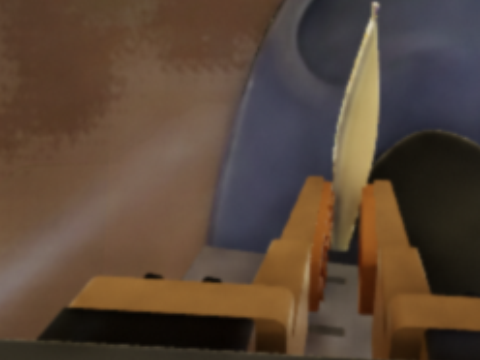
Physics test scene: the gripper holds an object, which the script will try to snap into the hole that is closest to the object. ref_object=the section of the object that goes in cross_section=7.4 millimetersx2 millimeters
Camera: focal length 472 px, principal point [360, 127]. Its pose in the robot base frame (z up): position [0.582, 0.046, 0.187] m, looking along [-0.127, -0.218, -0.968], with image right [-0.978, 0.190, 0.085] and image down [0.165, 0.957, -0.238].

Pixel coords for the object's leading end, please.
[339, 248]

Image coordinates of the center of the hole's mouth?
[331, 279]

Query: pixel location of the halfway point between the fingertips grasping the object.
[347, 202]

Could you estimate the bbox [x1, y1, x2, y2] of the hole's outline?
[316, 274, 347, 284]

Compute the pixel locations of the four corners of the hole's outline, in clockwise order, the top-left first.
[317, 274], [347, 278], [347, 284], [316, 280]

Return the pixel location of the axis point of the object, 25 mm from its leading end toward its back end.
[350, 175]

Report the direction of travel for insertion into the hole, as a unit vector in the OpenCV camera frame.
[-0.15, 0.96, 0.22]

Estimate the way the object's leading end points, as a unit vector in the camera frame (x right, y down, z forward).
[-0.13, 0.86, 0.49]

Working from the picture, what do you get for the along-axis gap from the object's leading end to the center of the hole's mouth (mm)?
9.6

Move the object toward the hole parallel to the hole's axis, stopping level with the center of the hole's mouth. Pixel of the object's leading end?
[334, 279]

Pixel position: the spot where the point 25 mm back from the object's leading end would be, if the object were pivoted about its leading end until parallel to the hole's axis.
[352, 163]

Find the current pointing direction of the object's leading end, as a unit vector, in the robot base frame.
[0.21, 0.69, -0.69]

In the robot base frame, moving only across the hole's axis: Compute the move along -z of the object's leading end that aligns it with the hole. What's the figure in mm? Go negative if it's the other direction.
-0.1

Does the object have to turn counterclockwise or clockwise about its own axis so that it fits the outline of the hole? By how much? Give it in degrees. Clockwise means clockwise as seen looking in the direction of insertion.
Unclear from this view: probably between 15° clockwise and 17° counterclockwise. A closer look or another angle would help.

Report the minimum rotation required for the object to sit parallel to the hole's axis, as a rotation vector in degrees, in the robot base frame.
[16, -5, -1]

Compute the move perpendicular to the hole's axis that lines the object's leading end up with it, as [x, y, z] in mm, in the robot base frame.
[0.8, -0.2, 0.1]

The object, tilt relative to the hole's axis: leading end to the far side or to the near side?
far side

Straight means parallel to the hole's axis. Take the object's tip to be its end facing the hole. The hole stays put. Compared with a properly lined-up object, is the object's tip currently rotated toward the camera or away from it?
The tip is rotated 17° away from the camera.

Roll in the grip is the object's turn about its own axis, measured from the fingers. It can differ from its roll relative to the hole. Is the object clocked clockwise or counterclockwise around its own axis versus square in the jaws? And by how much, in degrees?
Unclear from this view: somewhere between 7° clockwise and 25° counterclockwise. A closer look or another angle would help.
